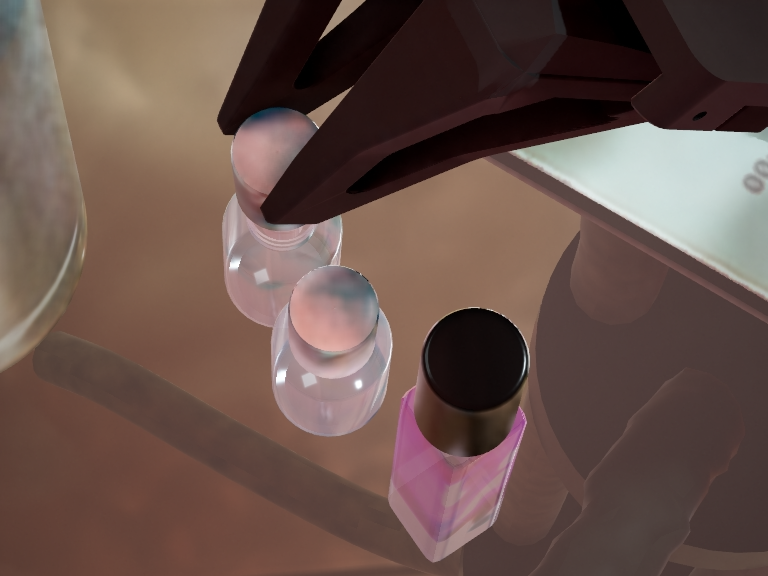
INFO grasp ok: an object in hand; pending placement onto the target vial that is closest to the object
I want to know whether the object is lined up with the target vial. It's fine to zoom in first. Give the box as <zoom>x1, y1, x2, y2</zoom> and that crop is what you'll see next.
<zoom>180, 120, 370, 310</zoom>
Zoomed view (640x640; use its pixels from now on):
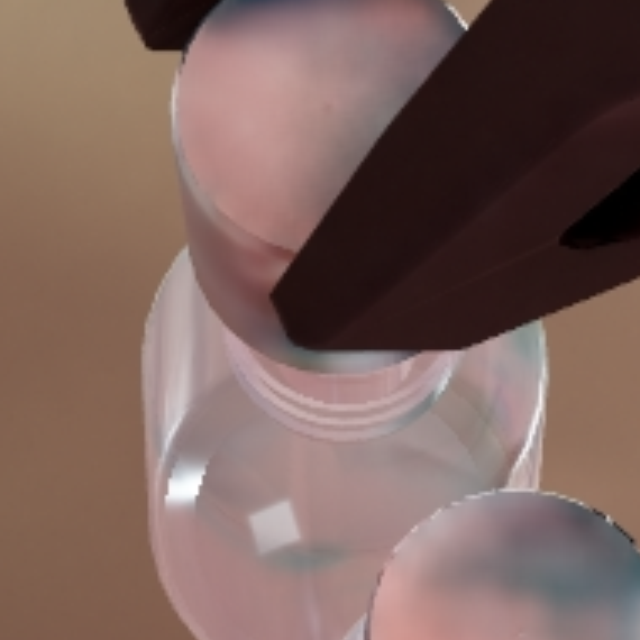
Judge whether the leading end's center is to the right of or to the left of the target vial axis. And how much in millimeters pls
0.3 mm left
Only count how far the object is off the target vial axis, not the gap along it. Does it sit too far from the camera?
No.
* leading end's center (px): (340, 227)
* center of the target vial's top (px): (346, 275)
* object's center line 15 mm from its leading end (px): (334, 144)
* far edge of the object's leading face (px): (342, 80)
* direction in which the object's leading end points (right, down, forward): [-0.01, 0.26, 0.97]
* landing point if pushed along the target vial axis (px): (339, 330)
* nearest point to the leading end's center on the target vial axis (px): (347, 170)
